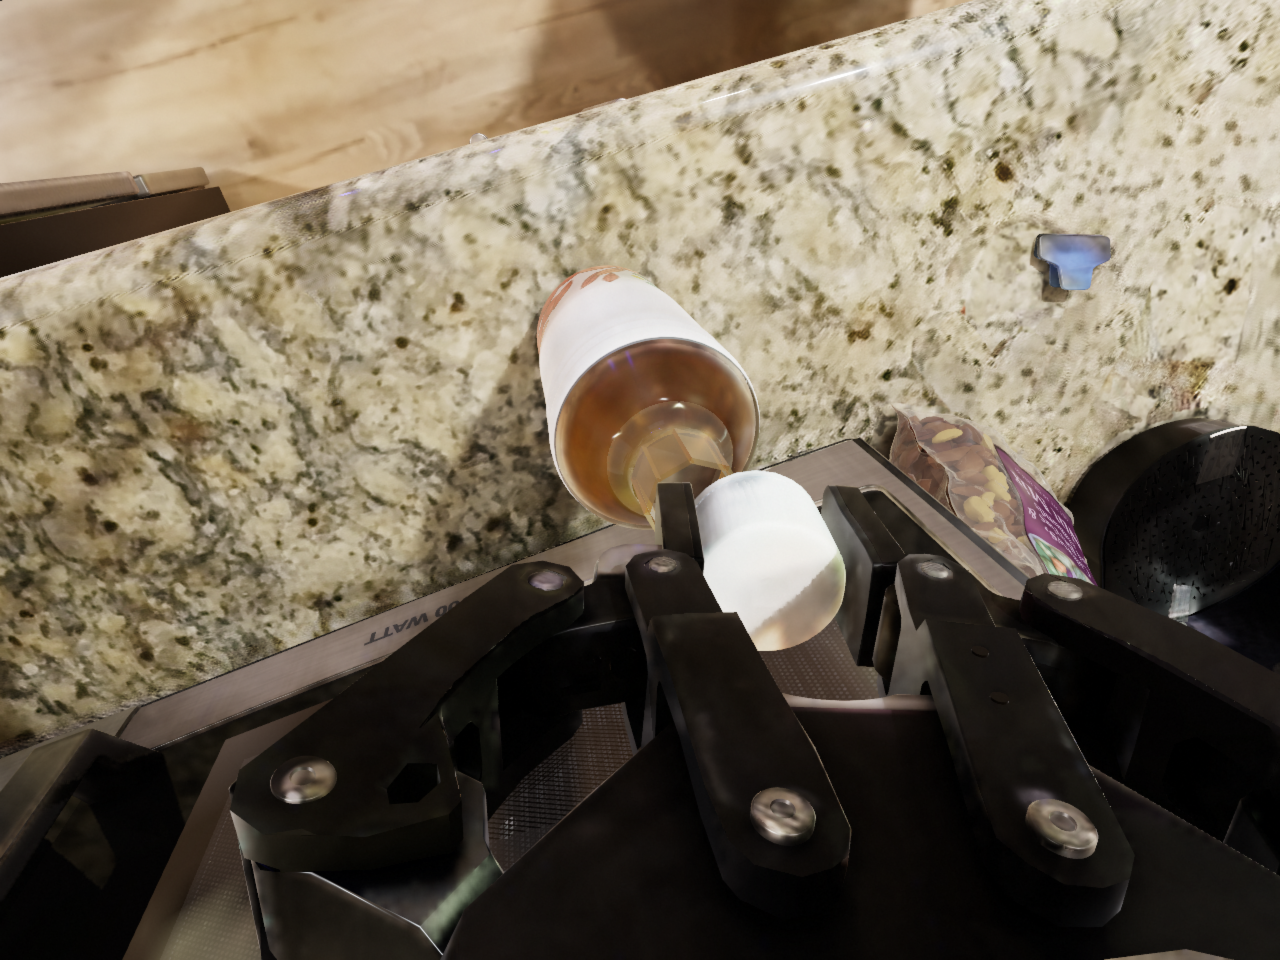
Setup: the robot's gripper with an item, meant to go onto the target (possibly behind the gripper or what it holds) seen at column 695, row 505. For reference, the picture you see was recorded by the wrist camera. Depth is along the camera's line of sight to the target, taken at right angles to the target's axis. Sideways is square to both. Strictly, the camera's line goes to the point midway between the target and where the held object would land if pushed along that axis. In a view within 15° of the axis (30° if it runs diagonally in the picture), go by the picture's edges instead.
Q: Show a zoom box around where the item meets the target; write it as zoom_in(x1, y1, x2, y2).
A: zoom_in(570, 380, 880, 690)
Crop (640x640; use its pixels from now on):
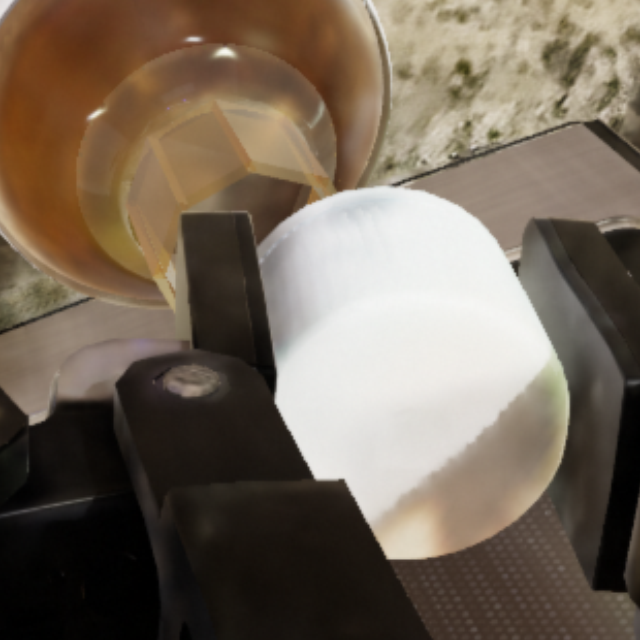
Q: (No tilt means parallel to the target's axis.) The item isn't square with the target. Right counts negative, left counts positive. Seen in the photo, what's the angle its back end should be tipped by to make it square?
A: -9°
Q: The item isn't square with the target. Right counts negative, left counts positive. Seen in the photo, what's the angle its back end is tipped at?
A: 9°
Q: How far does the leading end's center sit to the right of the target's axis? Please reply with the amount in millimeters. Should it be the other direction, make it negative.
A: 7.9
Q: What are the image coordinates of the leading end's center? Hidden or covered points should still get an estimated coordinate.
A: [374, 315]
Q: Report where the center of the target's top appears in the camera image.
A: [259, 259]
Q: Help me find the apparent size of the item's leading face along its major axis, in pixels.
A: 285 px
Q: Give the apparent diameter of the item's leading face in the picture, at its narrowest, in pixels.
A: 248 px
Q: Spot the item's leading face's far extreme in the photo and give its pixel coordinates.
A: [434, 422]
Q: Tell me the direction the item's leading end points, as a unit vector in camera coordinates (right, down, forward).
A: [0.00, -0.43, 0.90]
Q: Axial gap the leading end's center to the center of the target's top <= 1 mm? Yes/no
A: no
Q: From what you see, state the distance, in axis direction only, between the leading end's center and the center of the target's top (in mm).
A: 19.8 mm
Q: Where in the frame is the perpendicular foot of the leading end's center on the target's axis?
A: [301, 338]
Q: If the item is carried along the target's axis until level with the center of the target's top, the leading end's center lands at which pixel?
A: [326, 239]
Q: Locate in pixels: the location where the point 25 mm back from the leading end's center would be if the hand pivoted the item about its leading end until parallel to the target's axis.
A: [453, 439]
